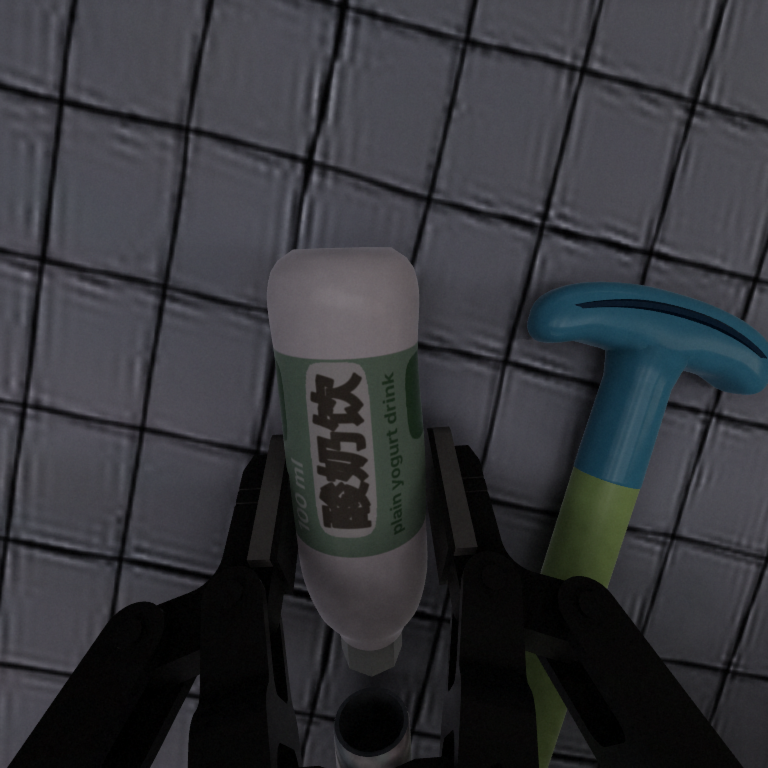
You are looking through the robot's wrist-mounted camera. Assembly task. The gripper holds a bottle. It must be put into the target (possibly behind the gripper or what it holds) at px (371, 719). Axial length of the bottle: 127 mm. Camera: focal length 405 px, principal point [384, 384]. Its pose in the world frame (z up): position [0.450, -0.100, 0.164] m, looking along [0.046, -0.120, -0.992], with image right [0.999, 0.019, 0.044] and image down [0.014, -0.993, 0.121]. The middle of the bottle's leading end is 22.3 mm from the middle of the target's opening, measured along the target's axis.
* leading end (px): [372, 646]
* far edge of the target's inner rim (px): [369, 691]
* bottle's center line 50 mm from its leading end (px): [363, 521]
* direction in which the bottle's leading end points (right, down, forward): [0.04, 0.95, 0.32]
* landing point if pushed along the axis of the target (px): [377, 706]
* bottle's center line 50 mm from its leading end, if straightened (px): [360, 504]

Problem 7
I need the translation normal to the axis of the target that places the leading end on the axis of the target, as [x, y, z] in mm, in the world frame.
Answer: [-1.9, -0.1, 4.4]

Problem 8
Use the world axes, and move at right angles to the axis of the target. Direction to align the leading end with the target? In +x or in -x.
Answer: -x

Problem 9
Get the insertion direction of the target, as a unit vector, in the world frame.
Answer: [0.09, -1.00, 0.01]

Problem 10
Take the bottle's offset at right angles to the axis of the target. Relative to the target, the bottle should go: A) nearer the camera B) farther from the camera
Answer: A

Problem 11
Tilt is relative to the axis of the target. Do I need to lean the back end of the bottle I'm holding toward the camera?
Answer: No.

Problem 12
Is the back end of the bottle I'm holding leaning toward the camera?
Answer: Yes.

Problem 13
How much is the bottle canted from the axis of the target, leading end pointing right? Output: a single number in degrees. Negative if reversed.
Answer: 0
